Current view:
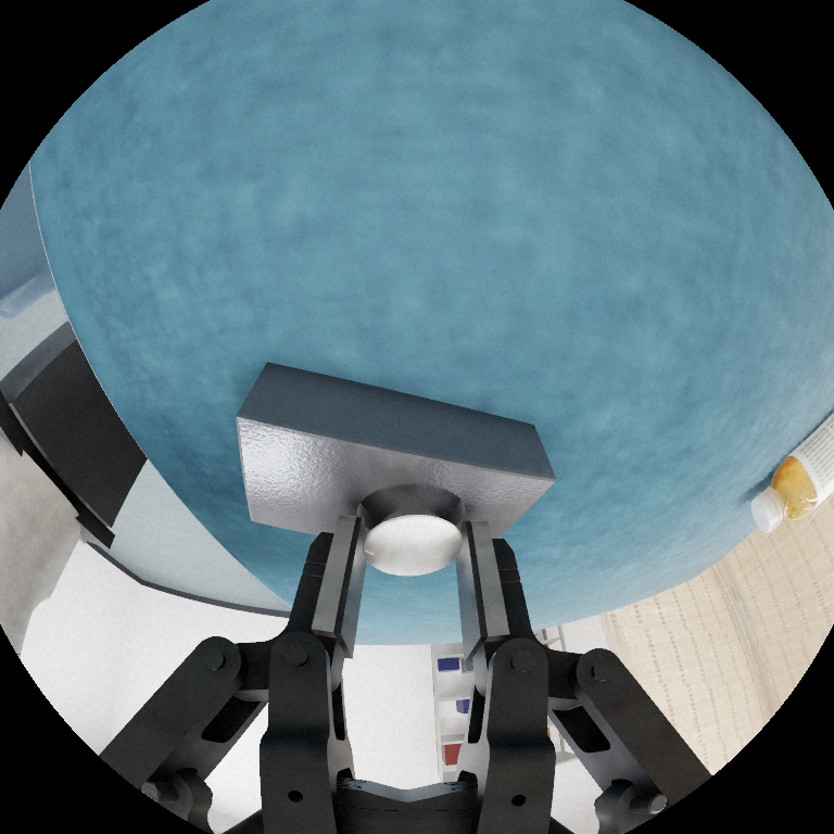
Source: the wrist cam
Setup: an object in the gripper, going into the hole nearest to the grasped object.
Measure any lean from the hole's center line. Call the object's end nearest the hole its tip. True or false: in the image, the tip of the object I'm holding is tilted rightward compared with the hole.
False
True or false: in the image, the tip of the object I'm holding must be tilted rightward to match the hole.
True
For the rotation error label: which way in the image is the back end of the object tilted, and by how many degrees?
Right, 3°
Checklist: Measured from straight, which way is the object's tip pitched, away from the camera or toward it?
The tip is pitched 11° away from the camera.
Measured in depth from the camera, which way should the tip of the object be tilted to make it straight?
Toward the camera
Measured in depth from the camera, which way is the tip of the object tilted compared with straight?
Away from the camera
